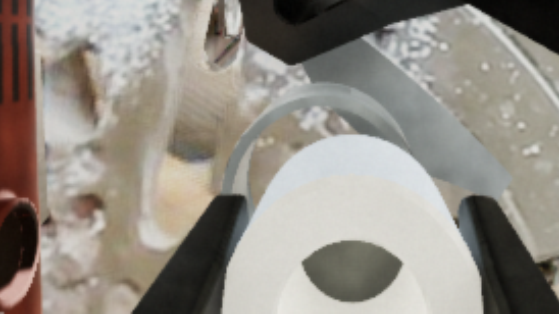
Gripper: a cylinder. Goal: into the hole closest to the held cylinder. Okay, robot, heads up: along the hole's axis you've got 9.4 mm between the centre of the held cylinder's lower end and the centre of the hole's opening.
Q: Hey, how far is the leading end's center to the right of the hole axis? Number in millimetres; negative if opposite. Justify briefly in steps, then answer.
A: Leading end at (352, 237), hole at (320, 202)
Gap along the axis ≈ 9.4 mm
Pushed straight in, it lands at (351, 219)
Its miss has a component of 32.2 px to the right
Scale that way ≈ 5.16 px/mm
Offset = 32.2 / 5.16 = 6.2 mm
=> 6.2
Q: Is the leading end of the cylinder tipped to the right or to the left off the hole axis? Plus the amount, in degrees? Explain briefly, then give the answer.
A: Leading end at (352, 237)
20 mm back along its center line: (352, 286)
If it were straight, that would be at (352, 289)
The difference has a component of 1.0 px to the left
At about 6.93 px/mm, that's 1.0 / 6.93 = 0.1 mm
Its tail end leans asin(0.1 / 20) = 0° that way
=> 0 degrees
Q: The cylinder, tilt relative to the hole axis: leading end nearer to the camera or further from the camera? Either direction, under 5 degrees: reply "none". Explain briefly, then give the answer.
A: If it were straight, the cylinder would be seen about 18° from end-on
It's seen about 17° from end-on
Its tail end leans 18 - 17 = 1° nearer to the camera, so its leading end points further from the camera
=> none
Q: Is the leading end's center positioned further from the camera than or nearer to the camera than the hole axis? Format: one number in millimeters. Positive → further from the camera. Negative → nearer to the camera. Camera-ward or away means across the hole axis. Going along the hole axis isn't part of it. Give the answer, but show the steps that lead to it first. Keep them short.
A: Leading end at (352, 237), hole at (320, 202)
Gap along the axis ≈ 9.4 mm
Pushed straight in, it lands at (351, 219)
Its miss has a component of 15.1 px further from the camera
Scale that way ≈ 5.71 px/mm
Offset = 15.1 / 5.71 = 2.6 mm
=> 2.6
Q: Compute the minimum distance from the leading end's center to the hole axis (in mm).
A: 6.8
